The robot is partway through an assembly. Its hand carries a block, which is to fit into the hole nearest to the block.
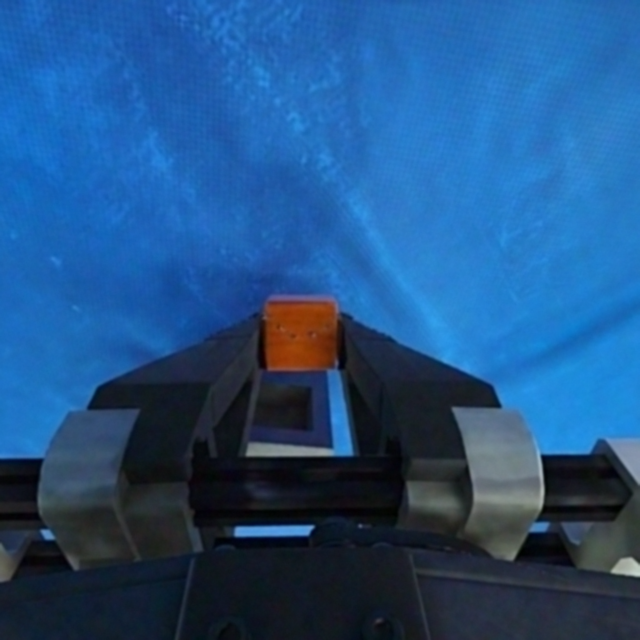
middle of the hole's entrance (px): (282, 405)
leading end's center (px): (301, 361)
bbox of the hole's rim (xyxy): [248, 380, 313, 431]
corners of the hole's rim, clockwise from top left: (254, 380), (311, 387), (313, 431), (248, 425)
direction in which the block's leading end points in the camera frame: [-0.01, 0.99, 0.15]
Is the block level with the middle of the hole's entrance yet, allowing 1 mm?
no
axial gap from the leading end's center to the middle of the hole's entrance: 31.7 mm
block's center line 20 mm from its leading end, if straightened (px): (310, 319)
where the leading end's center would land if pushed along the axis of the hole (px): (289, 418)
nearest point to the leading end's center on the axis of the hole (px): (293, 348)
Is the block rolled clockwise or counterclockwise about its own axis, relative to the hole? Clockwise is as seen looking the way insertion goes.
clockwise
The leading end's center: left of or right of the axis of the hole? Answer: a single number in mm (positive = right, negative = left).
3.9
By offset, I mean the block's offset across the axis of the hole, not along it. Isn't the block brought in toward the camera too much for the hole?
Yes
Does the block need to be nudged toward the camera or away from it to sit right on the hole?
Away from it
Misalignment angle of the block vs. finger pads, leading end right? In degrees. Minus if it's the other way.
0.4
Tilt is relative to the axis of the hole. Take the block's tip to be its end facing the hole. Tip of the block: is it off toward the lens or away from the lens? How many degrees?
Toward the lens, 25.0°
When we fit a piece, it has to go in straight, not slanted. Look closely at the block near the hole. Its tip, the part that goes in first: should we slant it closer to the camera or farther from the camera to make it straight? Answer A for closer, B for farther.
B
